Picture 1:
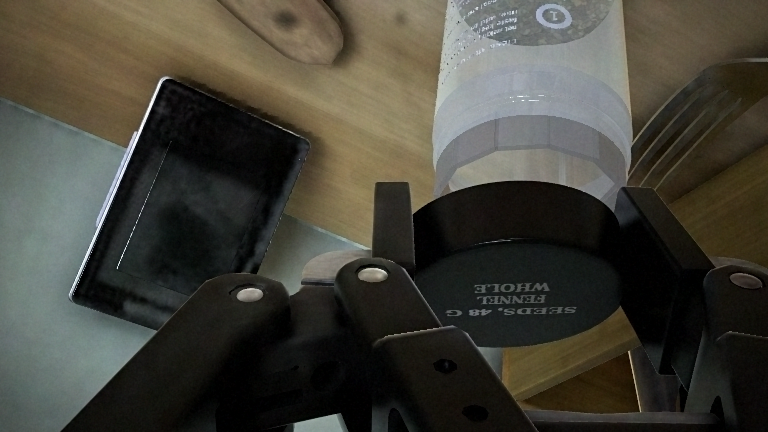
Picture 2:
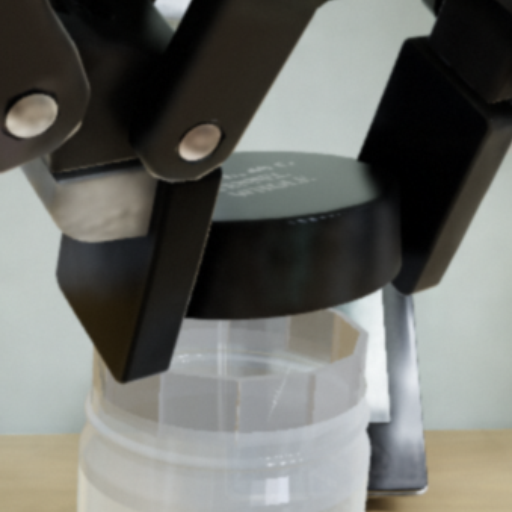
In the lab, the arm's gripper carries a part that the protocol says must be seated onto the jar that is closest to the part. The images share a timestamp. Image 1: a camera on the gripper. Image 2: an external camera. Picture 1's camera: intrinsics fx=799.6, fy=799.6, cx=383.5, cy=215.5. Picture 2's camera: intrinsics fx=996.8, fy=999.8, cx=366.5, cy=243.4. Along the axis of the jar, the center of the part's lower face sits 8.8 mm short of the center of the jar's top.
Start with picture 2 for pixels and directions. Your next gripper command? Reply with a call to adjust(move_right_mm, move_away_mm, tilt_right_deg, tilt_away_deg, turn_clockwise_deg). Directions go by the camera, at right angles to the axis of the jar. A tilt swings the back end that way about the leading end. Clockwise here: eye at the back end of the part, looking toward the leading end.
adjust(-1.7, -4.9, 6, 2, 0)

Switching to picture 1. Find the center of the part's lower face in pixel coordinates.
[506, 245]

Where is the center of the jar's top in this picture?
[529, 206]

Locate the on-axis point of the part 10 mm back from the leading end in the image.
[509, 286]

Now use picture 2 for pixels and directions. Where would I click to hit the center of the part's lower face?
[249, 265]

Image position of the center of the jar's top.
[234, 329]

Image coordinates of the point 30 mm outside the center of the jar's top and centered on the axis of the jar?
[246, 133]

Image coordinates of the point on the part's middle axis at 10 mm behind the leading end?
[246, 203]

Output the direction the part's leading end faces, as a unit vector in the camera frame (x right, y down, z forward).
[0.01, 0.96, 0.29]

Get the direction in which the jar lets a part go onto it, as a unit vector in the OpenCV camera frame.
[-0.09, 0.97, 0.24]

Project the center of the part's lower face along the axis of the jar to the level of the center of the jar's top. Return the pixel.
[246, 319]

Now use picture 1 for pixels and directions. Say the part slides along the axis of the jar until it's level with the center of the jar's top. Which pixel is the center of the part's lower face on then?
[507, 212]
